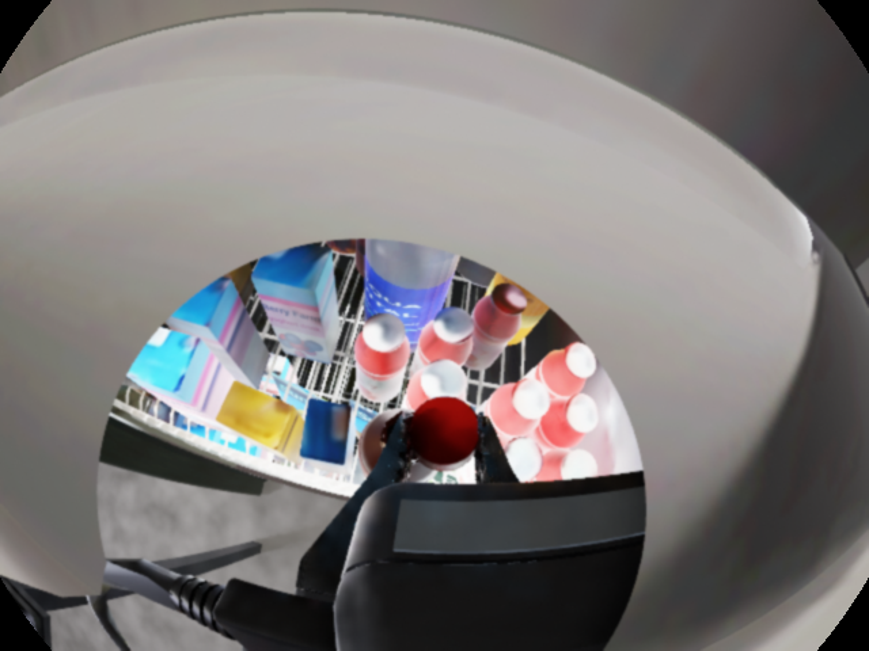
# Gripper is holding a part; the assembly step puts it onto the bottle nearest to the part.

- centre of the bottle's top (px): (408, 434)
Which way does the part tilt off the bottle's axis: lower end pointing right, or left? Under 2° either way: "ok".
right
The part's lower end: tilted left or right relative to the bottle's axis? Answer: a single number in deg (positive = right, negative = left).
10.7
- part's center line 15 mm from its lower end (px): (444, 429)
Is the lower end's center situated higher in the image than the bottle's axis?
no
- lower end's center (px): (444, 437)
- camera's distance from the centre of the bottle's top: 16.6 cm
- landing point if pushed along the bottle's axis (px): (438, 442)
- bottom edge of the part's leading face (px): (444, 471)
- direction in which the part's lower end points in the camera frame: [0.01, 0.50, 0.87]
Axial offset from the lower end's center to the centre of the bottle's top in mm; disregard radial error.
Can't tell exactly from nearly end-on: roughly 1 to 19 mm. A side view would settle it.
